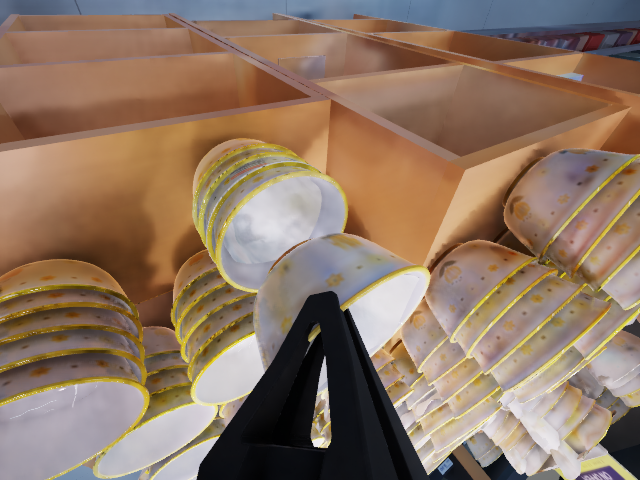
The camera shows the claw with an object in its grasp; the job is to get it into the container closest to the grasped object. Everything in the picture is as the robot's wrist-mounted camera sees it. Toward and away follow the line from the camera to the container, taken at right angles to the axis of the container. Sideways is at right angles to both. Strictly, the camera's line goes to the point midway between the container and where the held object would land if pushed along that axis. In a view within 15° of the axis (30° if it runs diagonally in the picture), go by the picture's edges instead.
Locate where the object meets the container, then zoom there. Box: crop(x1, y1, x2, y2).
crop(60, 110, 330, 380)
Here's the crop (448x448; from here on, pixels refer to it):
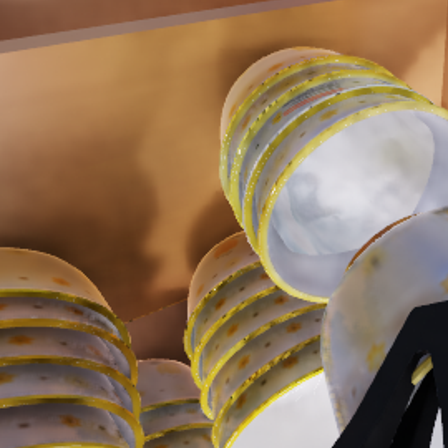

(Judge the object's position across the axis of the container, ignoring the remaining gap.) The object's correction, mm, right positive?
7.8 mm

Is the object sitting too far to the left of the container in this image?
Yes

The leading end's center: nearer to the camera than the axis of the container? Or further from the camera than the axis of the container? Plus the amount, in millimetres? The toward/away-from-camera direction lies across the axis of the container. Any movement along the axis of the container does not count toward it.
5.1 mm nearer

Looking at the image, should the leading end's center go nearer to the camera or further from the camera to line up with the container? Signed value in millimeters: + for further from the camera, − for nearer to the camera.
5.1

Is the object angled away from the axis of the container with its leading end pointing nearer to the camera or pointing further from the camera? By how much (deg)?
3° nearer
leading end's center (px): (399, 265)
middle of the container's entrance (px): (381, 214)
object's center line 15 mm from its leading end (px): (418, 288)
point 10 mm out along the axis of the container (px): (391, 226)
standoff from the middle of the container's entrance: 34.1 mm
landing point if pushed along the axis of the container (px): (364, 219)
